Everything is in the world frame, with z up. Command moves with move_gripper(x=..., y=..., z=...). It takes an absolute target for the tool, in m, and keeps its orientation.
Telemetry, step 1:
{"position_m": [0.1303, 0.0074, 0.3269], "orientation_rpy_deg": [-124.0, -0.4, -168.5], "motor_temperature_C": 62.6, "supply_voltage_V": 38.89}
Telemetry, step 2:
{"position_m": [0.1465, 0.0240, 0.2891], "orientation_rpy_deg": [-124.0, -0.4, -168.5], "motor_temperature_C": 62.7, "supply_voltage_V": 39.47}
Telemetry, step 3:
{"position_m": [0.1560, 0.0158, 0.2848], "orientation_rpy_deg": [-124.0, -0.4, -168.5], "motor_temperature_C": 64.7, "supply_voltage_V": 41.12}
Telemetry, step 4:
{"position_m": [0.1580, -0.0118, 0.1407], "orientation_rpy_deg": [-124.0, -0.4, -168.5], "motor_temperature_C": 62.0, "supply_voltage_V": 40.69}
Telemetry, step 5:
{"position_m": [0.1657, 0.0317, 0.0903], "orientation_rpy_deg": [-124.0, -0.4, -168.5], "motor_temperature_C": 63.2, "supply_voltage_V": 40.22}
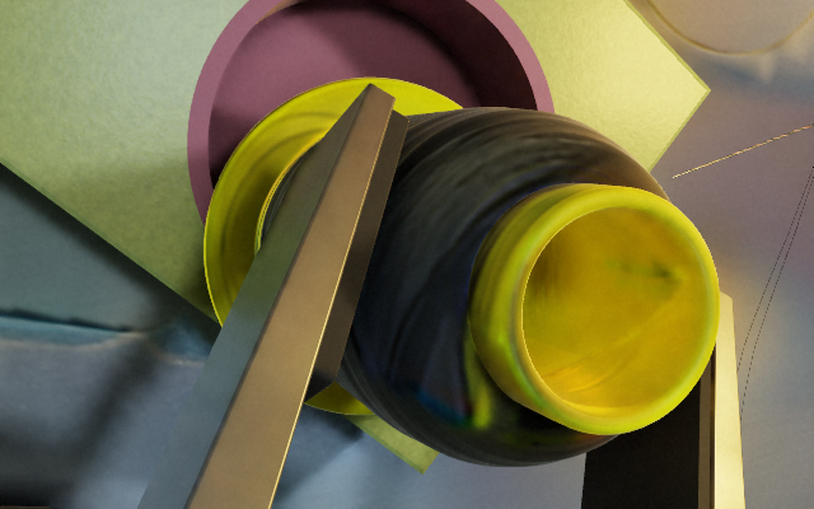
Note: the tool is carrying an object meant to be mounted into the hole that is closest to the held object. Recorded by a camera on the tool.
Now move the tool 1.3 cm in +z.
move_gripper(x=0.1657, y=0.0317, z=0.1033)
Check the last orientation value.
[-124.0, -0.4, -168.5]
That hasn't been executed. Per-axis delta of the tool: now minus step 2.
[0.0192, 0.0077, -0.1988]
